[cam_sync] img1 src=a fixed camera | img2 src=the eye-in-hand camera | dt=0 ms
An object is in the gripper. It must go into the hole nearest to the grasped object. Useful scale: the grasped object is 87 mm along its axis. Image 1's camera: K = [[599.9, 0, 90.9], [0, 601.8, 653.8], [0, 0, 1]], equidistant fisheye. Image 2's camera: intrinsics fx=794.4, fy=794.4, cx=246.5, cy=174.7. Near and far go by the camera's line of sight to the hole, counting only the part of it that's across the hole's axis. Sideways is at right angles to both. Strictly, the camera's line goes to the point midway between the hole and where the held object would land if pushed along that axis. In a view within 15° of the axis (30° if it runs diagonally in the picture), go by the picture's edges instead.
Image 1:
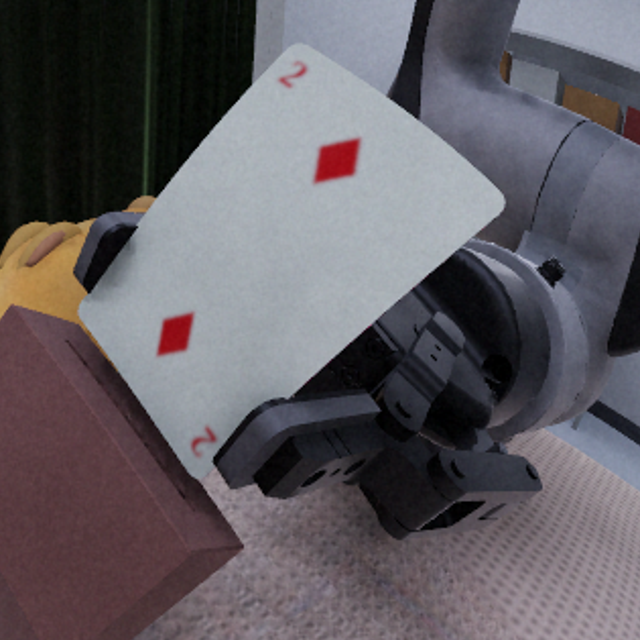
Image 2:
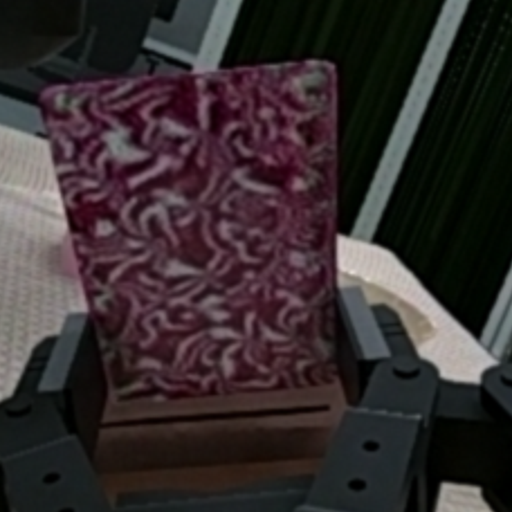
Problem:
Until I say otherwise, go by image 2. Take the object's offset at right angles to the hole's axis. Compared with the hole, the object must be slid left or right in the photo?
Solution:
Left
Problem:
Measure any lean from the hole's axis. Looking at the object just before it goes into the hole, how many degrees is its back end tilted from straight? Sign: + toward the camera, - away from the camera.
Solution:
-8°
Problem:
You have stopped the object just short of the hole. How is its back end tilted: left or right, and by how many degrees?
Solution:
Left, 2°
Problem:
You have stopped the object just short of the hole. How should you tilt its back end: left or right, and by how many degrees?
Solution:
Right, 2°
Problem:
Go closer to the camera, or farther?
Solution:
Closer.
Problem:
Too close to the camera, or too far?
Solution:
Too far.
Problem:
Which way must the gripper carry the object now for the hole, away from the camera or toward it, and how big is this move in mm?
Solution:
Toward the camera, 1.9 mm.
